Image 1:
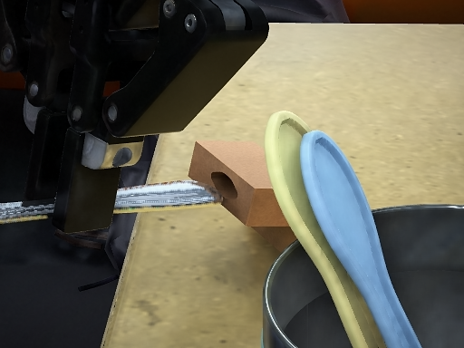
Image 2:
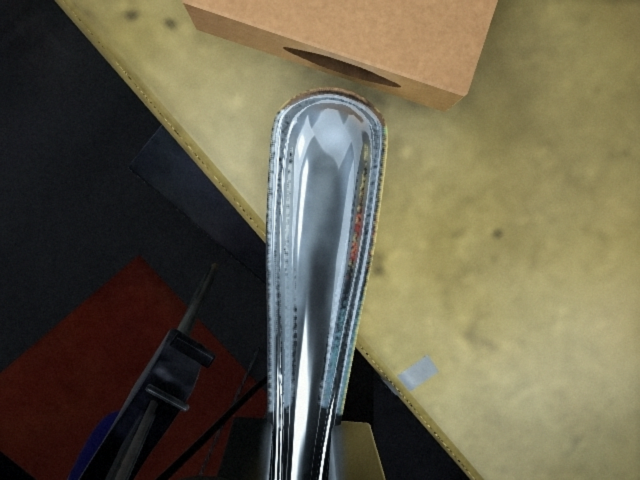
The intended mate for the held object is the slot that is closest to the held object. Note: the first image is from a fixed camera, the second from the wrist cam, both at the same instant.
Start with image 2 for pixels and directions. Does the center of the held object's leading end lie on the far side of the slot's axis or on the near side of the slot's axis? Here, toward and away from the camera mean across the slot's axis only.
far side

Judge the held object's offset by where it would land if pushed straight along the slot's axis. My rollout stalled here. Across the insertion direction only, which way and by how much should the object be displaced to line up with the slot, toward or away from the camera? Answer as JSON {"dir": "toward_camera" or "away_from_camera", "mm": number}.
{"dir": "toward_camera", "mm": 3}

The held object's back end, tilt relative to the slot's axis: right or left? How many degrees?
12.6 degrees right

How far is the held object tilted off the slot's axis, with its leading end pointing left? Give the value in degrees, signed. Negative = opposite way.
+12.6

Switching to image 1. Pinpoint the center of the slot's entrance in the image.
[224, 185]

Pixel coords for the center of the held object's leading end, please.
[215, 191]

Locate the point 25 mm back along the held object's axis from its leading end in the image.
[166, 196]

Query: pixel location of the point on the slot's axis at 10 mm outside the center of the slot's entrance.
[202, 185]

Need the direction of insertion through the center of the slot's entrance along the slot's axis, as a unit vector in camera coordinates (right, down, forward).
[0.85, 0.01, 0.52]

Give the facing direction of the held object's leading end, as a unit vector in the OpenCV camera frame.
[0.73, -0.07, 0.68]

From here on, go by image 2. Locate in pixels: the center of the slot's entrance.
[342, 67]

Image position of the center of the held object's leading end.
[334, 87]

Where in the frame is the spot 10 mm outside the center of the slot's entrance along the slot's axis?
[324, 121]

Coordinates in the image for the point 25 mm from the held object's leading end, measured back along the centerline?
[321, 226]

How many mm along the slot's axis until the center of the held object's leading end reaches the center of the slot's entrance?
3 mm

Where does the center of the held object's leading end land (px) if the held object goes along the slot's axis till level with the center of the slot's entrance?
[340, 70]

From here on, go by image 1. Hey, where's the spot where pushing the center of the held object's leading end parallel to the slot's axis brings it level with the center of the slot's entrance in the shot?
[222, 191]

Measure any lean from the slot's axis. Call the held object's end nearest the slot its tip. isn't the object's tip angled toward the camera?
no

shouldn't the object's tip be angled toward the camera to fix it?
yes
